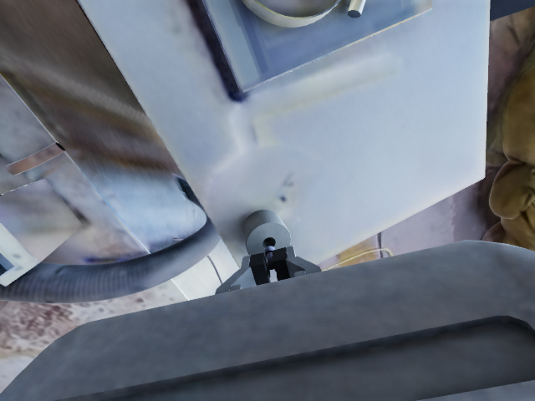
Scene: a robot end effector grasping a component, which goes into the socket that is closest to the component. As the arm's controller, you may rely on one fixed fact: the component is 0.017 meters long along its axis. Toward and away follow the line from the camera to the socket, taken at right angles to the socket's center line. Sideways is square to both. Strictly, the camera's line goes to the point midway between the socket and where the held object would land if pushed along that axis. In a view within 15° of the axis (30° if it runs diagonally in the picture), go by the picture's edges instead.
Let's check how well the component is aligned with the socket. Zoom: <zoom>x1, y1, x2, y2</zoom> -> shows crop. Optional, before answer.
<zoom>220, 190, 320, 290</zoom>
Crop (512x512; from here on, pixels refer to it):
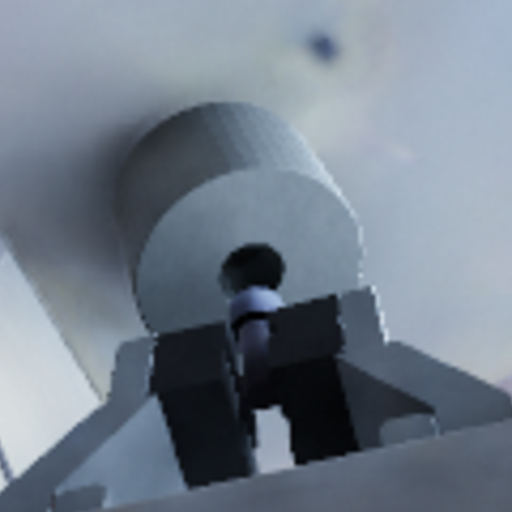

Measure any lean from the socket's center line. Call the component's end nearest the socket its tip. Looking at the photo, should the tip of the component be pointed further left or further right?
It should be pointed further left.

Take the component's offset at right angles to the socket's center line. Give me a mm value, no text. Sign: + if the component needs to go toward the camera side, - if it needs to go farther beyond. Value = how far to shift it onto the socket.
2.7

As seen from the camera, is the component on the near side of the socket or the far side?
far

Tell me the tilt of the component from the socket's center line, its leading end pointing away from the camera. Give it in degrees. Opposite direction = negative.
-2
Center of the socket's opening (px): [252, 273]
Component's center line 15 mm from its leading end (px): [261, 385]
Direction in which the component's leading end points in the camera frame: [-0.04, -0.45, 0.89]
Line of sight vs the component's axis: 40 degrees
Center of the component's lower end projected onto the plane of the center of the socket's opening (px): [248, 293]
